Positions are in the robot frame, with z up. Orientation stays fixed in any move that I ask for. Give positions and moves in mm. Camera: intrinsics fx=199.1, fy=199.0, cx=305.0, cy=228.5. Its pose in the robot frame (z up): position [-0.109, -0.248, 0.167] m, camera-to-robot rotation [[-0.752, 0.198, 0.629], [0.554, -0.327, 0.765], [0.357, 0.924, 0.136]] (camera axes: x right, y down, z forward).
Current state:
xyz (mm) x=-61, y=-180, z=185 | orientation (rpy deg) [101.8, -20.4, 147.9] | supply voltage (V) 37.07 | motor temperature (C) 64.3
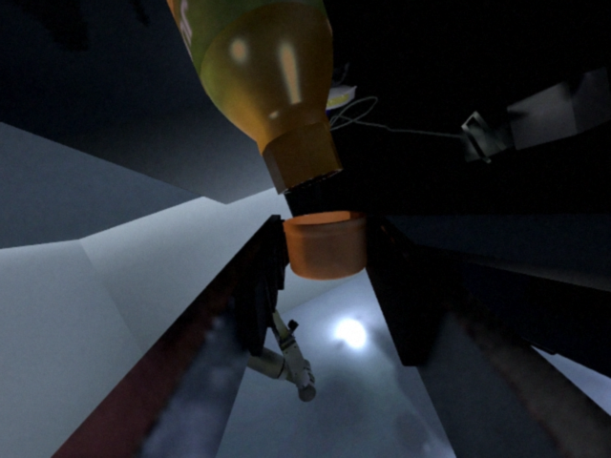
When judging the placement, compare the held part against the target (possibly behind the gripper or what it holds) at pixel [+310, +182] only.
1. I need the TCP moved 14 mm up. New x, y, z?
x=-61, y=-180, z=199
